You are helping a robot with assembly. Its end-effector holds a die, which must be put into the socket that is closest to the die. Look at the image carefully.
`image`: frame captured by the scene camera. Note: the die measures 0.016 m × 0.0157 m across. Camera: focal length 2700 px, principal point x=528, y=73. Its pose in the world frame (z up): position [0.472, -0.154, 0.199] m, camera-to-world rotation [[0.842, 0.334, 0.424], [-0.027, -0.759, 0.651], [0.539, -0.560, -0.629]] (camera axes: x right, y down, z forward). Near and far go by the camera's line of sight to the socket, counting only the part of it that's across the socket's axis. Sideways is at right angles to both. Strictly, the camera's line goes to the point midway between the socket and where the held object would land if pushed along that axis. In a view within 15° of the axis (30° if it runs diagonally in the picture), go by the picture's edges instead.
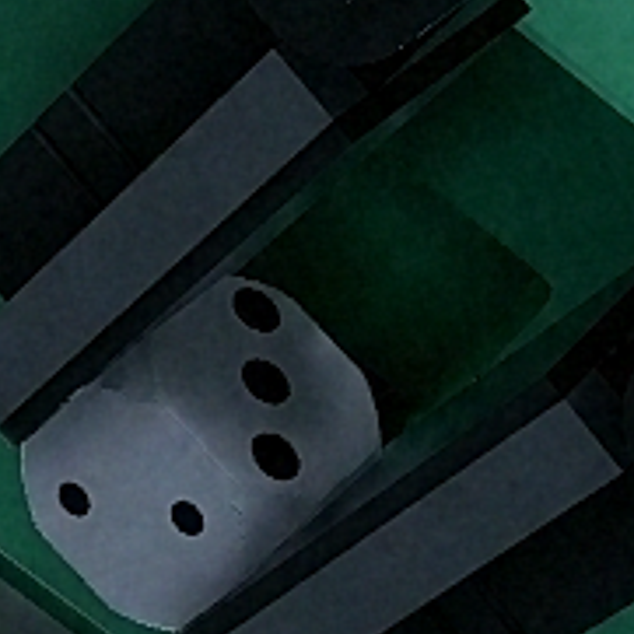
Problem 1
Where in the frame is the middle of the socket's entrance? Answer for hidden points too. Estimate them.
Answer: x=345, y=289

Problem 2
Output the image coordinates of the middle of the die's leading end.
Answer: x=270, y=398

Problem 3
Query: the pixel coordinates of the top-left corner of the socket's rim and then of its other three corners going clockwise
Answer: x=308, y=89, x=561, y=290, x=379, y=477, x=137, y=288

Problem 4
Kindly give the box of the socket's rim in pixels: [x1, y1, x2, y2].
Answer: [137, 89, 561, 477]

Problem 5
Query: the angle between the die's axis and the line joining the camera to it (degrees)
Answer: 42

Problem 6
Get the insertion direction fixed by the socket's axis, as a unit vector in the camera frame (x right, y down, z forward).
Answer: [0.21, -0.42, 0.88]

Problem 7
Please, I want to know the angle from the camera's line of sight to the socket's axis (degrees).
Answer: 34

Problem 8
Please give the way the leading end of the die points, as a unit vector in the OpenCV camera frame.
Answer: [0.45, -0.32, 0.83]

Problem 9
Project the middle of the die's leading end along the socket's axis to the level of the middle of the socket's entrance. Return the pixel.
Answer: x=311, y=325

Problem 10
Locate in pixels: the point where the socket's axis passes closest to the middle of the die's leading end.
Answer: x=305, y=361

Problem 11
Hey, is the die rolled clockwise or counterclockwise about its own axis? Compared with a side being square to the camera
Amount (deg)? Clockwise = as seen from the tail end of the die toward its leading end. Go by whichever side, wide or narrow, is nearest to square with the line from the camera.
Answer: 7 degrees counterclockwise

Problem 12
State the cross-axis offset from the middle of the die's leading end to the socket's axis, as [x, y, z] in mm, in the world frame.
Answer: [0.4, 0.7, 3.9]

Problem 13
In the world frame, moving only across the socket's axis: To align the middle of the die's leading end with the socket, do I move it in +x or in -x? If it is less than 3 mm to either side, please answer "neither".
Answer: neither

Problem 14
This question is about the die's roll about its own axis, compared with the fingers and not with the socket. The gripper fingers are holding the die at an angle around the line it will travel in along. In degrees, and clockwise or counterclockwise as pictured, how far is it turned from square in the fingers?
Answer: 7 degrees, counterclockwise

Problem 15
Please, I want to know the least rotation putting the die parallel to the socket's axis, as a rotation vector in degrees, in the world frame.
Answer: [-4, 5, 14]

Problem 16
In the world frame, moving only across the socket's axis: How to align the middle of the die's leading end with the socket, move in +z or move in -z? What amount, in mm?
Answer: 4 mm +z

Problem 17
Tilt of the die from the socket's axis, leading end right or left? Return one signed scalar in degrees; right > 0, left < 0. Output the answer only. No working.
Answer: 15

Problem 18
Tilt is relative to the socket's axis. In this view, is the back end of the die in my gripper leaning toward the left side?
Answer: Yes

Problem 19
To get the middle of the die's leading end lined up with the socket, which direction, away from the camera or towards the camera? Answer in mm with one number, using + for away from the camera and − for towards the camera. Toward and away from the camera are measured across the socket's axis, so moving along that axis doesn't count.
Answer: -4

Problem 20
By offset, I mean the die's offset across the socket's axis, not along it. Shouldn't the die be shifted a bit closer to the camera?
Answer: Yes
